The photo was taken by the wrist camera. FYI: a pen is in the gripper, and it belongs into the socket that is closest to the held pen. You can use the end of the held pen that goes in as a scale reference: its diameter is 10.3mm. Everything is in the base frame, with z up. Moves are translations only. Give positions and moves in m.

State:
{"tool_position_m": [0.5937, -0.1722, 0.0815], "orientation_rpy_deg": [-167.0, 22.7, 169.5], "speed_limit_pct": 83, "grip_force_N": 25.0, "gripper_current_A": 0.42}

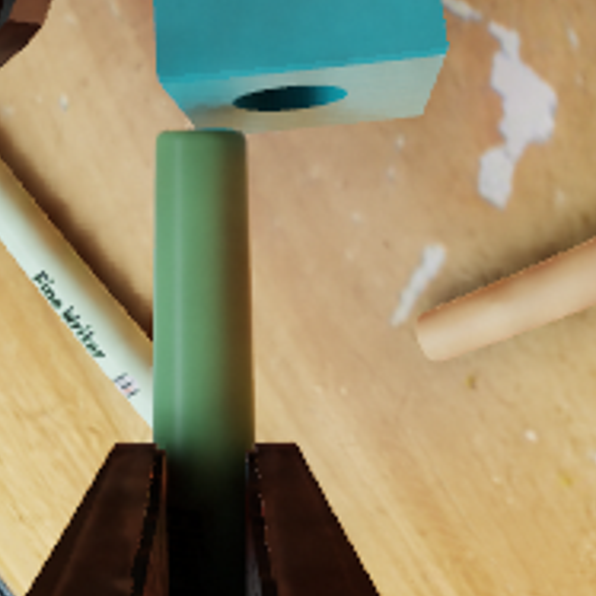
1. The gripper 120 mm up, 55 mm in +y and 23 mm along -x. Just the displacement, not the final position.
[-0.0230, 0.0550, 0.1200]
